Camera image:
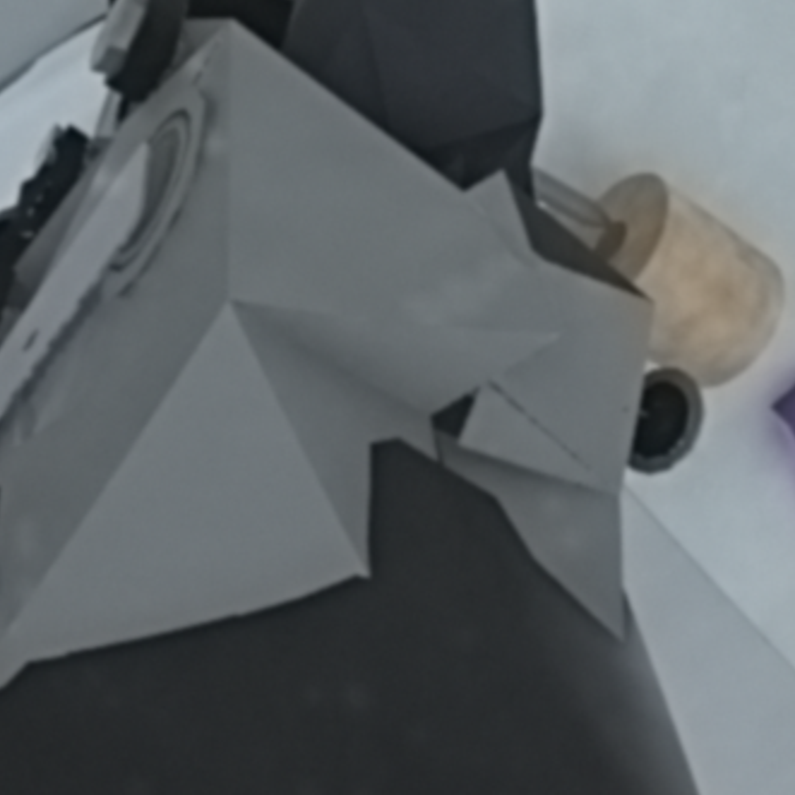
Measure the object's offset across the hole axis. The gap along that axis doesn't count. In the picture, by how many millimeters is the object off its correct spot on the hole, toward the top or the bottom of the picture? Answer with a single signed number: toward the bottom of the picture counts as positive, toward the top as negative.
-3.0 mm

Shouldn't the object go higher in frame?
No

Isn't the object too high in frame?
Yes

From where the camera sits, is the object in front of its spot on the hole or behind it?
in front

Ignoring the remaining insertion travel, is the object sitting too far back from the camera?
No.

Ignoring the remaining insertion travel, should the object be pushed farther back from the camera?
Yes.

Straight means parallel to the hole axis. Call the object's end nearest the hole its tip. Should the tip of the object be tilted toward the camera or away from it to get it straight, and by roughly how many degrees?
Toward the camera, 7°

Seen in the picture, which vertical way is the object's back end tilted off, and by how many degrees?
Down, 3°

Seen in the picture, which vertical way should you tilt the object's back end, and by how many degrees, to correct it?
Up, 3°

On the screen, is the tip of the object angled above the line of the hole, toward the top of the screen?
Yes
